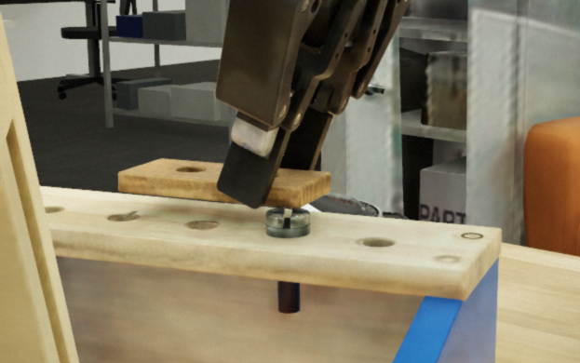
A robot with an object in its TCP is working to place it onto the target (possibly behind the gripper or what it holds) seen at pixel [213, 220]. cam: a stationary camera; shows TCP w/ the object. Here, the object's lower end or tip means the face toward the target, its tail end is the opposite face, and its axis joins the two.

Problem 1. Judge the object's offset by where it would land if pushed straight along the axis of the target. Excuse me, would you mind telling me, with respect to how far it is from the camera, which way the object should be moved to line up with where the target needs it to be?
Nearer the camera
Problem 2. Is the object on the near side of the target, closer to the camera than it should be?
No
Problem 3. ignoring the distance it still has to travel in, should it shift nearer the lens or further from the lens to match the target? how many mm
nearer the lens, 10.4 mm
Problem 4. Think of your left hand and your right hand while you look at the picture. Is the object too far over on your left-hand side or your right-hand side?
It's too far over on the right-hand side.
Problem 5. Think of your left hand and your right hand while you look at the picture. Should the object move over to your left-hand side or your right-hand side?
It should move over to the left-hand side.
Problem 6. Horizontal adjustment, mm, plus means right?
-6.0 mm
